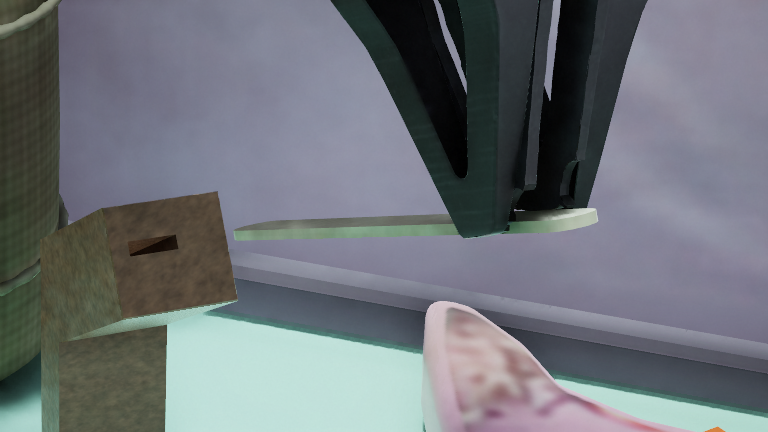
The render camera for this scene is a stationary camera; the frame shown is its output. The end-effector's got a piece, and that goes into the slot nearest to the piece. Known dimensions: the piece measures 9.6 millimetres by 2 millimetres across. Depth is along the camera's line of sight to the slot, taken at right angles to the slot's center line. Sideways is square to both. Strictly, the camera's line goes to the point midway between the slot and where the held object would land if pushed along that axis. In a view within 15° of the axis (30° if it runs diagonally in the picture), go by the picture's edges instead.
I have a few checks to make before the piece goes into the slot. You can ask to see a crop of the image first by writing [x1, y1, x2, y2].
[70, 60, 370, 360]
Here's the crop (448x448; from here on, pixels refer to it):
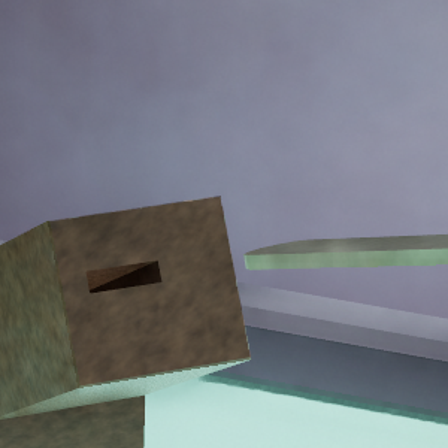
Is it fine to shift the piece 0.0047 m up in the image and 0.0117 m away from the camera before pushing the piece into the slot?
Not yet. That move goes the wrong way. Tilt the piece's rear end 9.9 degrees up in the image and 5.6 degrees towards the camera, pivoting on its leading end. Twist it 5.1 degrees clockwise, as seen from its rear end. Shift the piece 0.0047 m up in the image and 0.0117 m towards the camera. Then slide it straight in.
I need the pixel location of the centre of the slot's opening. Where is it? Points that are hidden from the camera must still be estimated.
[124, 276]
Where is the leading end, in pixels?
[262, 255]
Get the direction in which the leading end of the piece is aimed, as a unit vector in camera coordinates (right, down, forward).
[-0.54, 0.02, 0.84]
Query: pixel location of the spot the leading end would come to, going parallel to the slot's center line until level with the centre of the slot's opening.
[209, 276]
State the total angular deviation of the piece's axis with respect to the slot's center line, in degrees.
11.4 degrees
